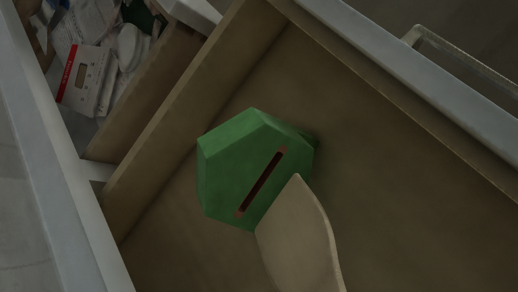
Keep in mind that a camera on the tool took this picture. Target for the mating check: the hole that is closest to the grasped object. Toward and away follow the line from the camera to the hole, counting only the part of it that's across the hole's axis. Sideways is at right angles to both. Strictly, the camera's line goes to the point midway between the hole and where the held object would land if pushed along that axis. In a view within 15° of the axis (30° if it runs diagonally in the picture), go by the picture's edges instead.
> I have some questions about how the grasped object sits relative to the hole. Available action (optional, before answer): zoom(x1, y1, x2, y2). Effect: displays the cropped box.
zoom(170, 102, 360, 292)
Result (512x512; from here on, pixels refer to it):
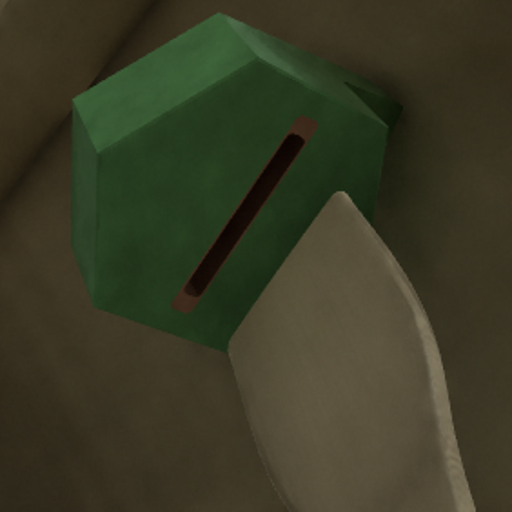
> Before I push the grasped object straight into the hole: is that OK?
Not yet. Swing the grasped object's back end 3.6° right and 7.2° away from the camera, pivoting on its leading end. Move the grasped object 1.8 mm left. Then push it straight in.
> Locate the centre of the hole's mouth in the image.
[243, 217]
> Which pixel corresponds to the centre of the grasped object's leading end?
[282, 267]
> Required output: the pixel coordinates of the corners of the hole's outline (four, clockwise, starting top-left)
[290, 131], [307, 139], [198, 298], [181, 292]
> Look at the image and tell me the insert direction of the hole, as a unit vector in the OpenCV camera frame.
[-0.33, -0.44, 0.83]
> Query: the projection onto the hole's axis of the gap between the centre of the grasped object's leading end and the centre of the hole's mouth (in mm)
30.4 mm
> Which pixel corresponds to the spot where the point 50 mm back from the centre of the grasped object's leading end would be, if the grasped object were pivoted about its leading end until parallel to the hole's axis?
[354, 377]
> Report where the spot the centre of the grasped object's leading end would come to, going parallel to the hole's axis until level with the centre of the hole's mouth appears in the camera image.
[247, 214]
